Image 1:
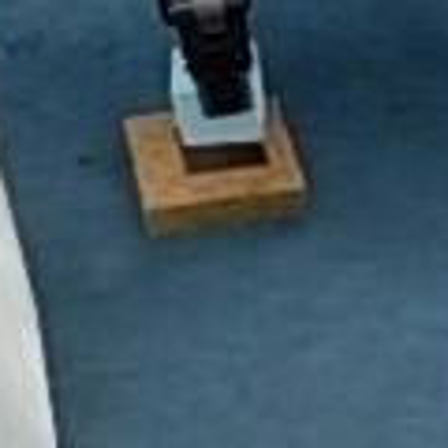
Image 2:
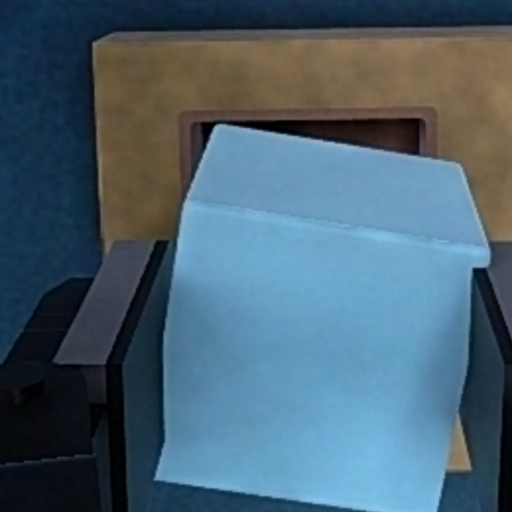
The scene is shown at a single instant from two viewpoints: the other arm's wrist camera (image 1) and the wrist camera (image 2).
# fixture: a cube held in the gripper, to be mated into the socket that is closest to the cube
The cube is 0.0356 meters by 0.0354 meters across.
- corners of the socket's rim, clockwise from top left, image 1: [175, 128], [254, 117], [269, 164], [187, 175]
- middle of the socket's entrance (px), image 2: [310, 234]

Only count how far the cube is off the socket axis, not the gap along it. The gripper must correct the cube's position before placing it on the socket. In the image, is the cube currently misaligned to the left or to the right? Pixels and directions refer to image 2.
To the right
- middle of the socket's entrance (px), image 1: [221, 145]
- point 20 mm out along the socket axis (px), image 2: [307, 268]
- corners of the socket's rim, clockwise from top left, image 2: [189, 121], [426, 117], [427, 343], [197, 347]

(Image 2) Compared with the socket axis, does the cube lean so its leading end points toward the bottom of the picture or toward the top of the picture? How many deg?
5 degrees up

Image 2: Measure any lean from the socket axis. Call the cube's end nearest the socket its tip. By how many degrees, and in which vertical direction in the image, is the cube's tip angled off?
5° up
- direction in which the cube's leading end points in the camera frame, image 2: [-0.02, -0.24, 0.97]
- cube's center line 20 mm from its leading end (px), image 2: [316, 312]
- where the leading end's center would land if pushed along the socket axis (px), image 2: [320, 224]
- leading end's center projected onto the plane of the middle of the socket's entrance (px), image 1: [225, 147]
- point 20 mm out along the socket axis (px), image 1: [219, 117]
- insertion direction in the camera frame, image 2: [-0.02, -0.16, 0.99]
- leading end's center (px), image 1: [223, 120]

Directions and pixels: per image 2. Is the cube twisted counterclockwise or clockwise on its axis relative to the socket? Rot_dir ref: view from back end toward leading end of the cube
clockwise

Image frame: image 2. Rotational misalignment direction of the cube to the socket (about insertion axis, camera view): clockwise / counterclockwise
clockwise

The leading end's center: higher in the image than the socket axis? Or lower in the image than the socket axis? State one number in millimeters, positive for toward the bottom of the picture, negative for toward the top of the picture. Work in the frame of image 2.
-1.5

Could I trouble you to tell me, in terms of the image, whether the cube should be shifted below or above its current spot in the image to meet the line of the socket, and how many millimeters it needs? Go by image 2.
Below, 1.5 mm
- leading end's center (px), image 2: [318, 257]
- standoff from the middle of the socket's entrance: 19.5 mm

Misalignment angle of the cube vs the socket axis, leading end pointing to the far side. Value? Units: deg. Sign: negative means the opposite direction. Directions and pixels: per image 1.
1
